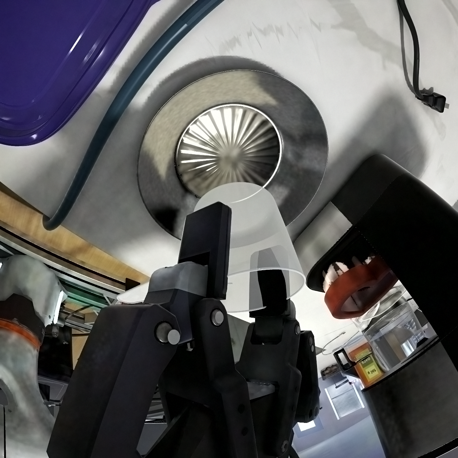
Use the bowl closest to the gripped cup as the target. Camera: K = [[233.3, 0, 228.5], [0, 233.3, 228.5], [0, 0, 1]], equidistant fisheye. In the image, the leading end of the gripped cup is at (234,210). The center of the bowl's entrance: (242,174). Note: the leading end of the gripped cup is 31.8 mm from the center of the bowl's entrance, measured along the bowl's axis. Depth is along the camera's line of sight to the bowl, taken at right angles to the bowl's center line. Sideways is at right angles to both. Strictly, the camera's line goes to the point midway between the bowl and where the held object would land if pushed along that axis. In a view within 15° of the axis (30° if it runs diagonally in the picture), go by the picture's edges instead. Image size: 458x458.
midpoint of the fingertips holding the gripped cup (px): (242,230)
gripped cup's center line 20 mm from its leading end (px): (240,241)
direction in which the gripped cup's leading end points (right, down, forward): [-0.14, -0.79, 0.60]
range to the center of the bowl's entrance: 15.2 cm
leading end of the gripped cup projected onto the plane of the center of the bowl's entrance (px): (221,182)
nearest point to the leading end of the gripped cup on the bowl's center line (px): (259,200)
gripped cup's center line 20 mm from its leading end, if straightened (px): (245,235)
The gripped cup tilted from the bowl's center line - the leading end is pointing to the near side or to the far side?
near side
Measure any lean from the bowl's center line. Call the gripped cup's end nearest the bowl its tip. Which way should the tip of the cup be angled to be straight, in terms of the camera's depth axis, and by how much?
Away from the camera, 8°
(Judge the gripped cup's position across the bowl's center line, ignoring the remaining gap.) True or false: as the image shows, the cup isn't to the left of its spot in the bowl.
False
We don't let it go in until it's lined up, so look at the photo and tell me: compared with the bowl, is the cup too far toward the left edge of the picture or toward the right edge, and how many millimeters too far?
Toward the left edge, 14.4 mm
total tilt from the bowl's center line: 14°
